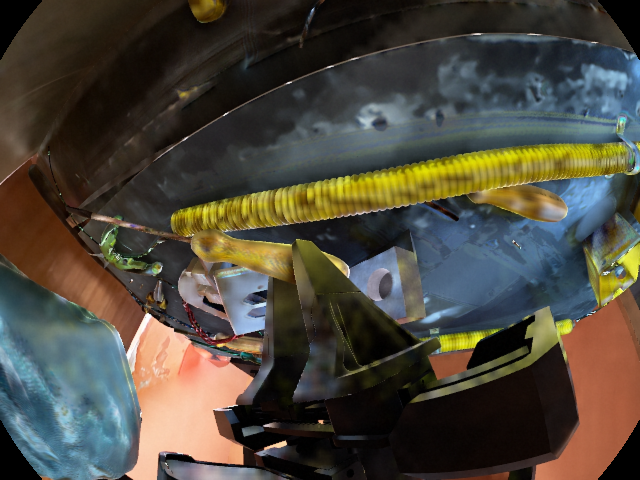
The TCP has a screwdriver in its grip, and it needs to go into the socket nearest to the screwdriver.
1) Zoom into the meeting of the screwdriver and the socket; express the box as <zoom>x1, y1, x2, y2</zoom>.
<zoom>210, 180, 420, 390</zoom>
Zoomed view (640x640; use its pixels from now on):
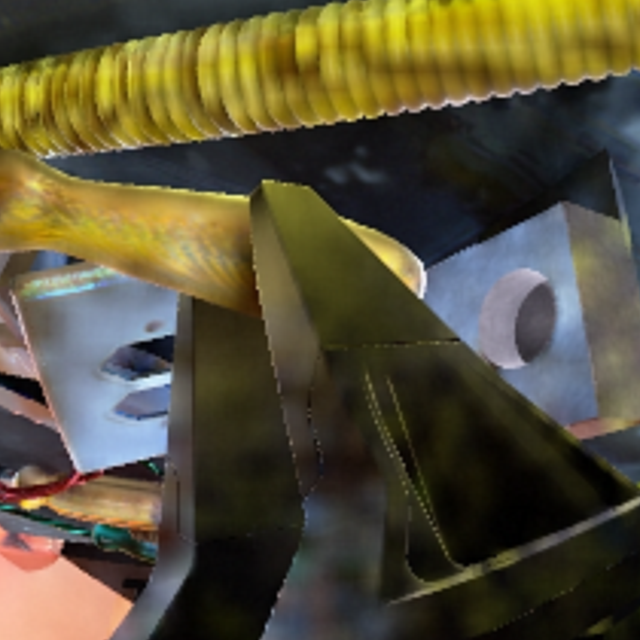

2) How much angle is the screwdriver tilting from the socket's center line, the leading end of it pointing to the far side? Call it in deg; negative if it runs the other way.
0

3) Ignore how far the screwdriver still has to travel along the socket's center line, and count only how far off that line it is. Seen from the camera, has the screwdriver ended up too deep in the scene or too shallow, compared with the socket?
Too deep

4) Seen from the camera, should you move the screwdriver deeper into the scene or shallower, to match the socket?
Shallower
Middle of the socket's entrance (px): (515, 318)
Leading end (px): (408, 287)
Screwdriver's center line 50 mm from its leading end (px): (171, 240)
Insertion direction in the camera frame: [0.81, 0.23, 0.54]
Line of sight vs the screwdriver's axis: 50°
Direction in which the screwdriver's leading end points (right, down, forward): [0.81, 0.22, 0.55]
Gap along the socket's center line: 29.2 mm
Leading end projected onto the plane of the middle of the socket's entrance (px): (508, 307)
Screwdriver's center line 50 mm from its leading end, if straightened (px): (171, 237)
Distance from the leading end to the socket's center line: 3.5 mm
